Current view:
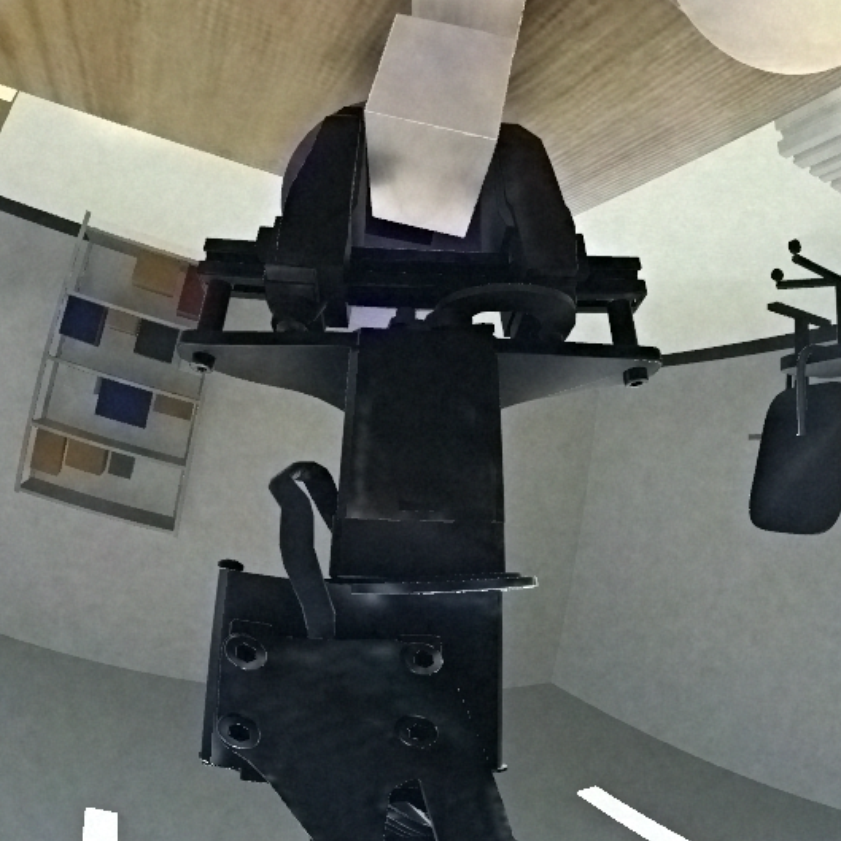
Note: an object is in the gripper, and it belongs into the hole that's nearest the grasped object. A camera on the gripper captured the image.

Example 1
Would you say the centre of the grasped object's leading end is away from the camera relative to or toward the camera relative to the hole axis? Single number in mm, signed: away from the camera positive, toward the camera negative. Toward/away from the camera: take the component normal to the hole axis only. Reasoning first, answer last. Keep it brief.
Leading end at [428, 185], hole at [391, 192]
Gap along the axis ≈ 2.9 mm
Pushed straight in, it lands at [428, 189]
Its miss has a component of 4.5 px away from the camera
Scale that way ≈ 2.87 px/mm
Offset = 4.5 / 2.87 = 1.6 mm
Answer: 1.6
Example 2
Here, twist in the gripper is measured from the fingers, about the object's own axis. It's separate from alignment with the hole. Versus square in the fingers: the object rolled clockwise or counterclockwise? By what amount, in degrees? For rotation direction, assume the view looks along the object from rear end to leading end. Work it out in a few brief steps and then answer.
Across its leading end, its midline runs from [383, 175] to [473, 195]
Square in the fingers, that would run from [382, 183] to [474, 187]
So it's rolled about 11° clockwise
Answer: clockwise, 11 degrees
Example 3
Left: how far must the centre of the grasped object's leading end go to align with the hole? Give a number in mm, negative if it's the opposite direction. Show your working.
Leading end at [428, 185], hole at [391, 192]
Gap along the axis ≈ 2.9 mm
Pushed straight in, it lands at [428, 189]
Its miss has a component of 36.1 px right
Scale that way ≈ 3.13 px/mm
Offset = 36.1 / 3.13 = 11.5 mm
Answer: 11.5
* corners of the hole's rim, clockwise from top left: [355, 142], [447, 158], [430, 245], [333, 227]
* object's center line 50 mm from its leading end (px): [439, 100]
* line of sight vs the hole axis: 23 degrees
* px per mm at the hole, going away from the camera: 2.9
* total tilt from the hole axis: 0 degrees
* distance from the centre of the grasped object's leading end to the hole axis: 11.7 mm
